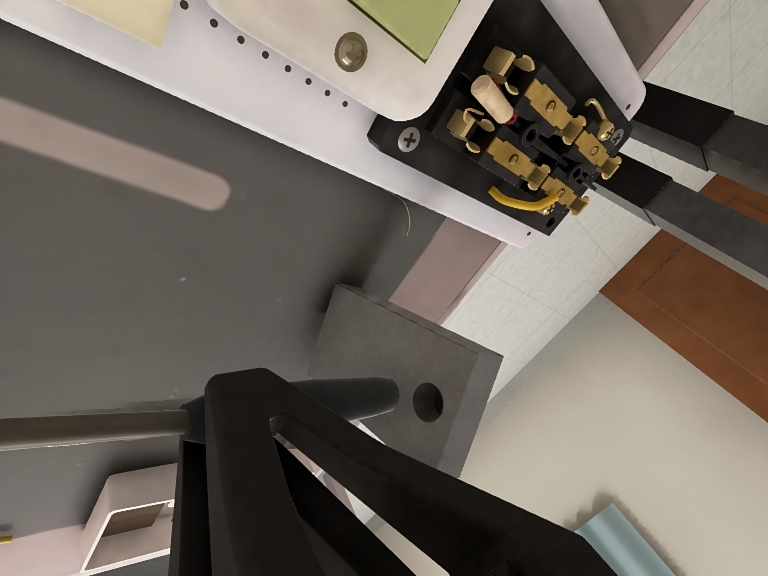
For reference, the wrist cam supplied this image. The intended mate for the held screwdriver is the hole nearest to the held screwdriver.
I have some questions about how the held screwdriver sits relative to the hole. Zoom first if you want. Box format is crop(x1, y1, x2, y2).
crop(290, 300, 480, 490)
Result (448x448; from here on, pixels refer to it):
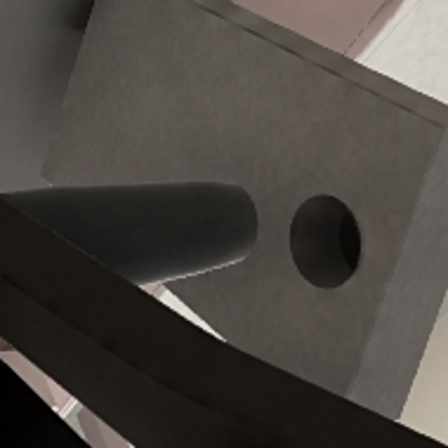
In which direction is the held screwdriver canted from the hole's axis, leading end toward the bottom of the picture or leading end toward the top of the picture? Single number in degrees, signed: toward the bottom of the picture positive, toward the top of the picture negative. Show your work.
Leading end at (236, 220)
20 mm back along its center line: (129, 233)
If it were straight, that would be at (122, 224)
The difference has a component of 9.5 px toward the bottom of the picture
At about 8.54 px/mm, that's 9.5 / 8.54 = 1.1 mm
Its back end leans asin(1.1 / 20) = 3° that way, so its leading end points toward the top of the picture
=> -3
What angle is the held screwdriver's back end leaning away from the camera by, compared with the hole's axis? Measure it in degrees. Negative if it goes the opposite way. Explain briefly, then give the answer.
Leading end at (236, 220)
20 mm back along its center line: (129, 233)
If it were straight, that would be at (122, 224)
The difference has a component of 6.0 px nearer to the camera
At about 5.26 px/mm, that's 6.0 / 5.26 = 1.1 mm
Its back end leans asin(1.1 / 20) = 3° that way, so its leading end points further from the camera
=> -3
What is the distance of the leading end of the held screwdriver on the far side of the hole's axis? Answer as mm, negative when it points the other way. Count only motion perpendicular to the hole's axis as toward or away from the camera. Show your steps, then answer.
Leading end at (236, 220), hole at (324, 241)
Gap along the axis ≈ 20.8 mm
Pushed straight in, it lands at (332, 217)
Its miss has a component of 9.7 px nearer to the camera
Scale that way ≈ 5.14 px/mm
Offset = 9.7 / 5.14 = 1.9 mm
=> -1.9
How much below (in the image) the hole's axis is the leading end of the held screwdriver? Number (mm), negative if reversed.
-3.3
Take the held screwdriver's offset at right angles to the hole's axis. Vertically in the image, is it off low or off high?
High
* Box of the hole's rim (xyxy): [289, 194, 361, 288]
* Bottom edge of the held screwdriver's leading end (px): (239, 257)
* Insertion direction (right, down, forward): [0.71, 0.16, 0.69]
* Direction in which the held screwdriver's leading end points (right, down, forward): [0.66, 0.12, 0.74]
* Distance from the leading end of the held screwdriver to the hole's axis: 3.8 mm
